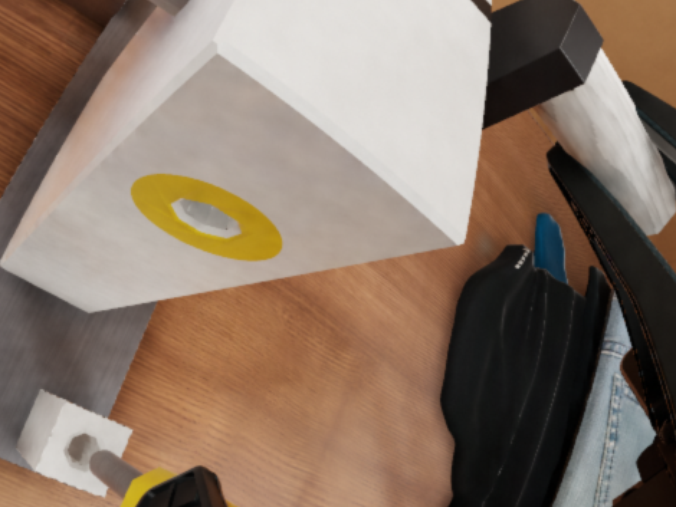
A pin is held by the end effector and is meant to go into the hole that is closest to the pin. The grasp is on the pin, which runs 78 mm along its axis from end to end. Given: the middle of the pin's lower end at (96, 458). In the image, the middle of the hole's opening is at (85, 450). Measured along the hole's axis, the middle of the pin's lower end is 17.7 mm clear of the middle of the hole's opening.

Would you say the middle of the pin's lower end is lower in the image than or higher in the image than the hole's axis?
higher
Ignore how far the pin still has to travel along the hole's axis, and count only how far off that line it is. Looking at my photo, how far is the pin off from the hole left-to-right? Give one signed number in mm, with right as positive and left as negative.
-1.7 mm
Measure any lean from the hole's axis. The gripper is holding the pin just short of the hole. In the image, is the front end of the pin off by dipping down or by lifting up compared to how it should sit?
up
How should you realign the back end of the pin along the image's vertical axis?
Tilt it up
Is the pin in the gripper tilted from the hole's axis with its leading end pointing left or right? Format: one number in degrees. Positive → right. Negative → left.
-4
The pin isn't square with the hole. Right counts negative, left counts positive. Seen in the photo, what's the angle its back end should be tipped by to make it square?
4°
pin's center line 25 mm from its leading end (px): (134, 487)
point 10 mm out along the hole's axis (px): (94, 456)
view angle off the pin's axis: 27°
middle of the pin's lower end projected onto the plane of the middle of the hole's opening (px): (79, 447)
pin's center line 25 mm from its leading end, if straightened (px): (128, 479)
